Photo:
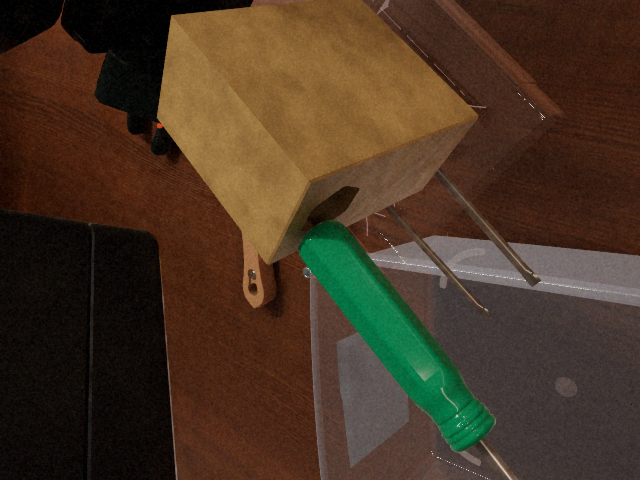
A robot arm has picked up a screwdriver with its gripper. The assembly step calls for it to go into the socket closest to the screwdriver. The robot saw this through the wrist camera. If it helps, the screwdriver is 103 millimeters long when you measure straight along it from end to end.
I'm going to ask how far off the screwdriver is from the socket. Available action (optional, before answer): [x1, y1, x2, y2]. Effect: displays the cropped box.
[220, 160, 480, 420]
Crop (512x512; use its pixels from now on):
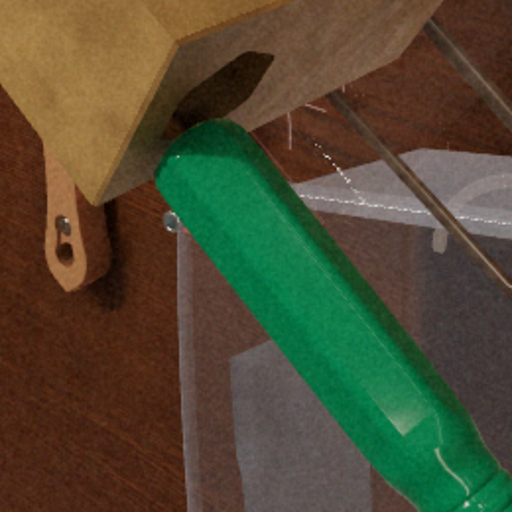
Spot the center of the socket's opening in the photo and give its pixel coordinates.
(218, 97)
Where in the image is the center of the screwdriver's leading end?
(185, 139)
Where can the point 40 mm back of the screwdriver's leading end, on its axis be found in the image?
(421, 439)
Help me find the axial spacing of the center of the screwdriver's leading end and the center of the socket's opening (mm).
1.4 mm
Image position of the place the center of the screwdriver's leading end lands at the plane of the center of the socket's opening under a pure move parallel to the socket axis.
(178, 130)
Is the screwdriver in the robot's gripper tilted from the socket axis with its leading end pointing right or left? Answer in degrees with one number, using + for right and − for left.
0.6
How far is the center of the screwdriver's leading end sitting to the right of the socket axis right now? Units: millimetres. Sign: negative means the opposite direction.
-5.7
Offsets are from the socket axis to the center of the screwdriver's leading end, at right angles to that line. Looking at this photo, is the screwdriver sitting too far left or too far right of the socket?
It's sitting too far left.
